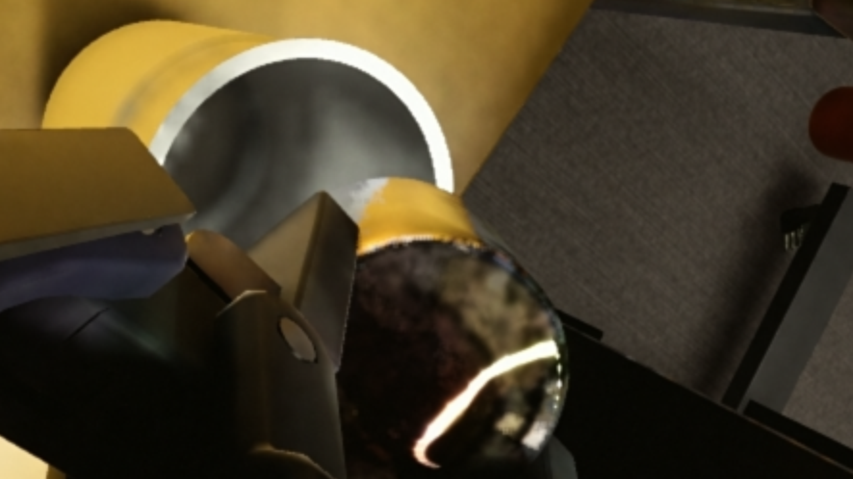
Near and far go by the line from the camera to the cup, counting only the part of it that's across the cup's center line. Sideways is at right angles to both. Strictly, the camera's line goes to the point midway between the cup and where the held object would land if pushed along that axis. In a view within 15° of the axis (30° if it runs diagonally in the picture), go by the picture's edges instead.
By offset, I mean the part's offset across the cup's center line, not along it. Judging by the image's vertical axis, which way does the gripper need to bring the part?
Up
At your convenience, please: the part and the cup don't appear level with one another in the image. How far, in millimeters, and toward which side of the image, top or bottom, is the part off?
Toward the bottom, 5.7 mm
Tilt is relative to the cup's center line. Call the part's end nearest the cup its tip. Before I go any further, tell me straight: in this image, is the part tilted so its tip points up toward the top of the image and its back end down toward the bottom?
Yes
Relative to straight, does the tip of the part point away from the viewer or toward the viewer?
away
